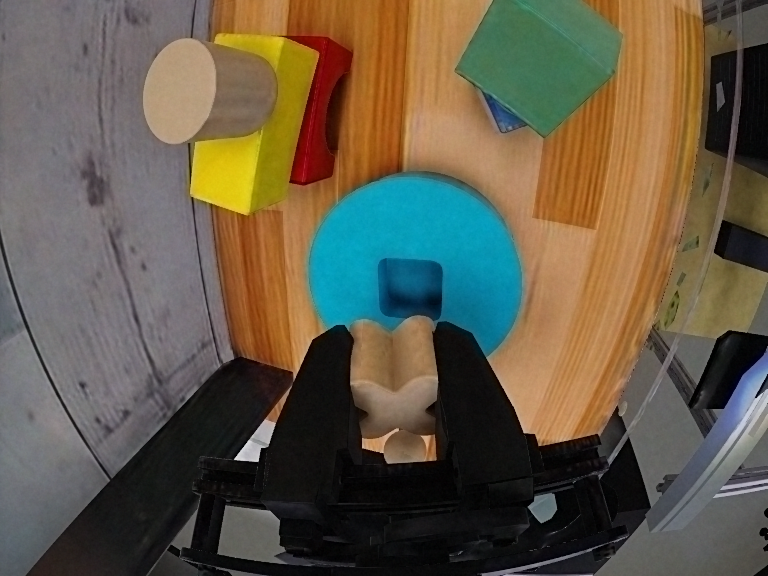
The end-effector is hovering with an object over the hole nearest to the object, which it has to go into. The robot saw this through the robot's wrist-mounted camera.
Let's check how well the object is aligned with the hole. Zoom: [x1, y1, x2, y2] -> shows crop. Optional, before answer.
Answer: [310, 230, 530, 450]
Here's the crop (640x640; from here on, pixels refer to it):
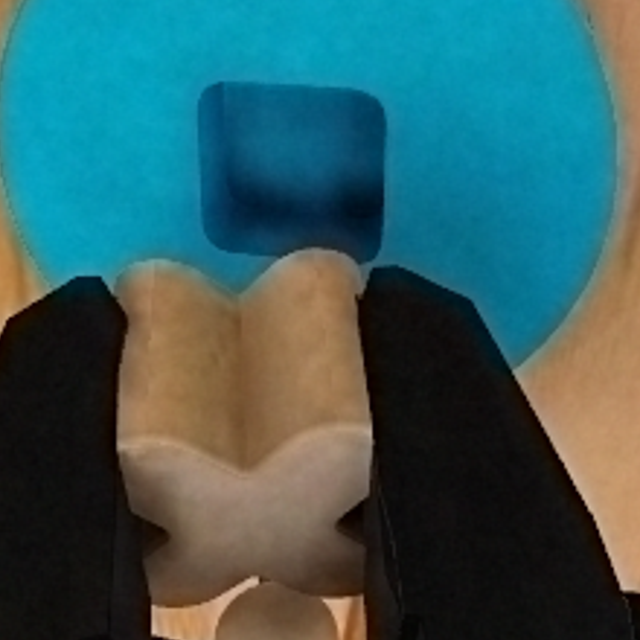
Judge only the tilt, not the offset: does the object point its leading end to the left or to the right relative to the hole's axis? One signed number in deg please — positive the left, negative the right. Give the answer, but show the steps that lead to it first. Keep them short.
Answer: Leading end at (242,348)
20 mm back along its center line: (249,490)
If it were straight, that would be at (194,465)
The difference has a component of 60.8 px to the right
At about 10.65 px/mm, that's 60.8 / 10.65 = 5.7 mm
Its rear end leans asin(5.7 / 20) = 17° that way, so its leading end points to the left
So: 17
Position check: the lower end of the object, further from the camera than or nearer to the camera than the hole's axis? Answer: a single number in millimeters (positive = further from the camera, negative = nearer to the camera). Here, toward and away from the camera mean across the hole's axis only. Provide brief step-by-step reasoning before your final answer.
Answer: Leading end at (242,348), hole at (290,175)
Gap along the axis ≈ 38.5 mm
Pushed straight in, it lands at (302,197)
Its miss has a component of 15.8 px further from the camera
Scale that way ≈ 6.35 px/mm
Offset = 15.8 / 6.35 = 2.5 mm
So: 2.5
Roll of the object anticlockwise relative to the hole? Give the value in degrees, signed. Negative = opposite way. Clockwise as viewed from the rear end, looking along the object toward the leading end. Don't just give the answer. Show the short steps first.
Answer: Across its leading end, its midline runs from (124,356) to (360,338)
Matched to the hole, that would run from (124,353) to (360,341)
So it's rolled about 2° anticlockwise
So: 2
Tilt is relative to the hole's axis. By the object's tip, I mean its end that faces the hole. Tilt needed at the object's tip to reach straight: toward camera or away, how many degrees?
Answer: Away, 3°
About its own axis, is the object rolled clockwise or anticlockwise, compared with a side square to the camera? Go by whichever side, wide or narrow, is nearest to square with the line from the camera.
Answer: anticlockwise
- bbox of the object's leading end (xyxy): [106, 242, 360, 436]
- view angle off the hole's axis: 26°
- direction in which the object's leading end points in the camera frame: [-0.01, -0.54, 0.84]
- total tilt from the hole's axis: 17°
